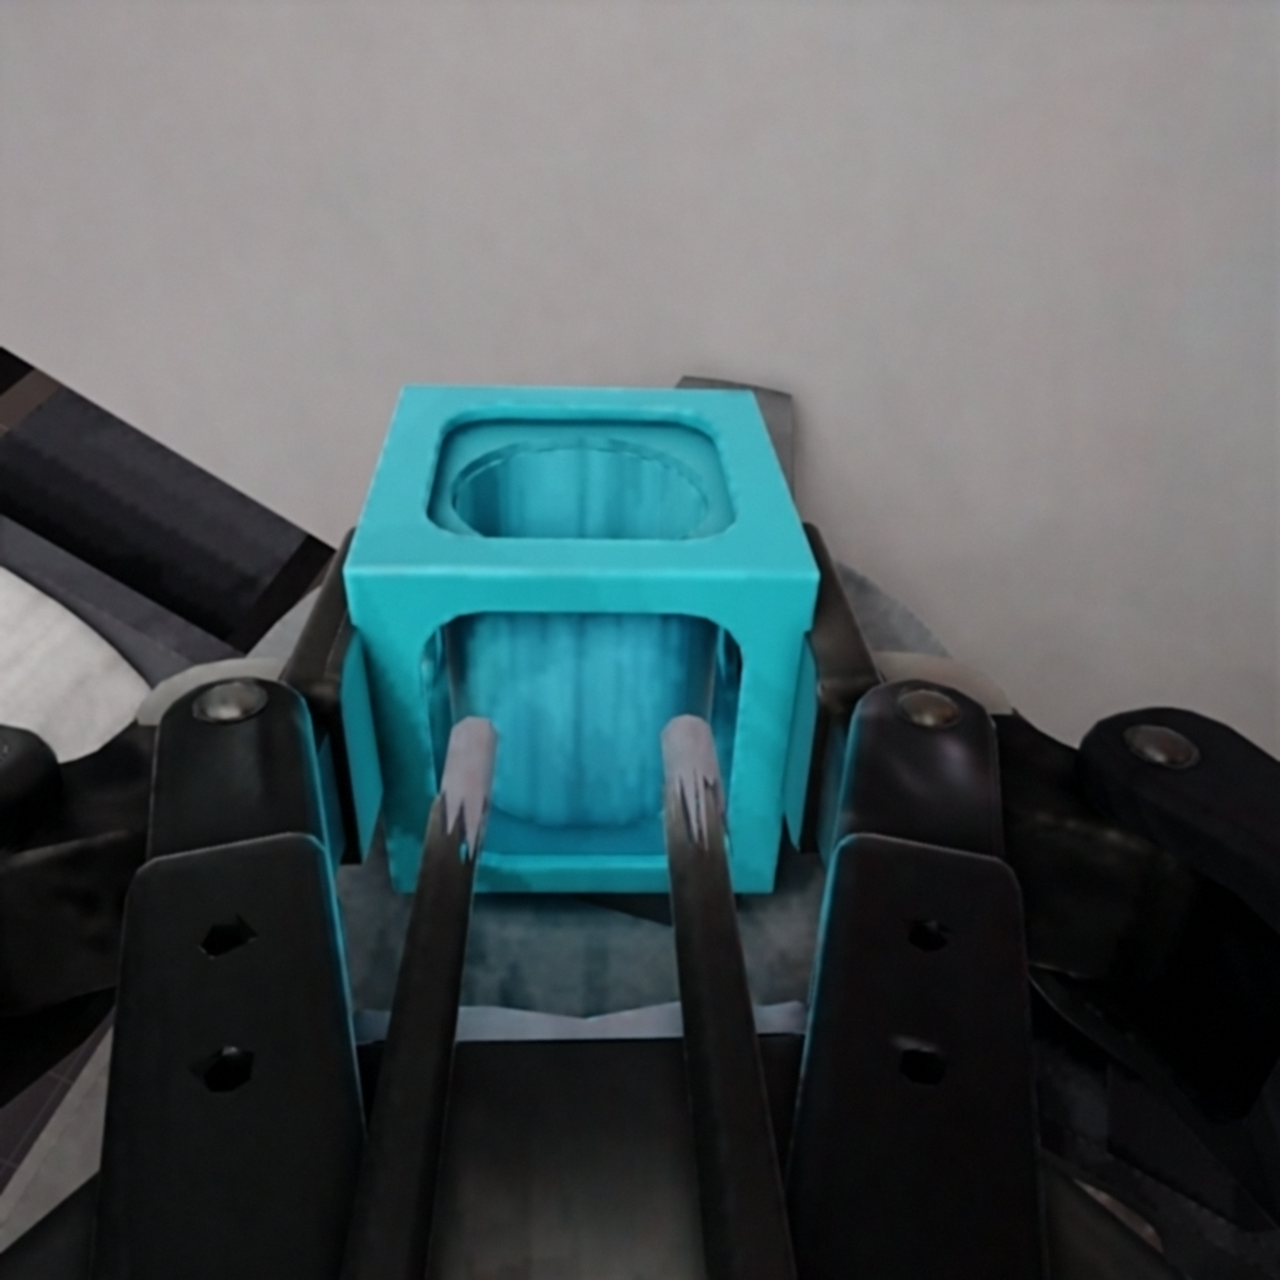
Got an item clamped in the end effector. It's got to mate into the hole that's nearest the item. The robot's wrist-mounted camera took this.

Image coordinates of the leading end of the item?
(581,766)

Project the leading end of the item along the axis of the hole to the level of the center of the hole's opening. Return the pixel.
(582,798)

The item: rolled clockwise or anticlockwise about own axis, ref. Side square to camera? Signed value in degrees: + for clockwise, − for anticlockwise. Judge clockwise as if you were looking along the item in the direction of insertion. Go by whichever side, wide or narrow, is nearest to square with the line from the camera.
-0.6

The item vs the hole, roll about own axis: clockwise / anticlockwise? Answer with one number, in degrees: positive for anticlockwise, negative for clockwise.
17.5

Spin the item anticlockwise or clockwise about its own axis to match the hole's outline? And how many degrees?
Clockwise, 17.5°

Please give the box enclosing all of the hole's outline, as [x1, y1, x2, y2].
[388, 610, 790, 943]

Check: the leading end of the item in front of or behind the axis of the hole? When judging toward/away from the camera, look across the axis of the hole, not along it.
In front

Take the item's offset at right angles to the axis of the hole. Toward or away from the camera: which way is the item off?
Toward the camera

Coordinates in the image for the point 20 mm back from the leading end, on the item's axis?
(581,645)

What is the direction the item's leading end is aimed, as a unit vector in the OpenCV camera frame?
[-0.03, 0.82, 0.58]

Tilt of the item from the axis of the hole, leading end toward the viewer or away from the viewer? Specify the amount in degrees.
Toward, 11.7°

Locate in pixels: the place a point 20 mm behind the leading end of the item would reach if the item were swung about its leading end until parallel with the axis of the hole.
(580,668)

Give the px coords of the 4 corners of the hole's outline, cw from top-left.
(508,610), (790,670), (730,943), (388,856)

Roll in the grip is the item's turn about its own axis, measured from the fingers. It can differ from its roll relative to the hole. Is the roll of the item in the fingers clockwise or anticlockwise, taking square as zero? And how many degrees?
Anticlockwise, 0.9°

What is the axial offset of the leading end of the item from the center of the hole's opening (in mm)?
8 mm

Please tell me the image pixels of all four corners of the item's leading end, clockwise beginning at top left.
(432,665), (725,662), (773,894), (391,904)

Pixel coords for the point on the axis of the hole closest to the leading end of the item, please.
(606,722)

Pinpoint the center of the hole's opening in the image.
(606,755)

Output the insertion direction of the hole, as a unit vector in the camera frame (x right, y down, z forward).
[-0.03, 0.68, 0.73]

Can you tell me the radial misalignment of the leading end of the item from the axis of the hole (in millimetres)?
8 mm
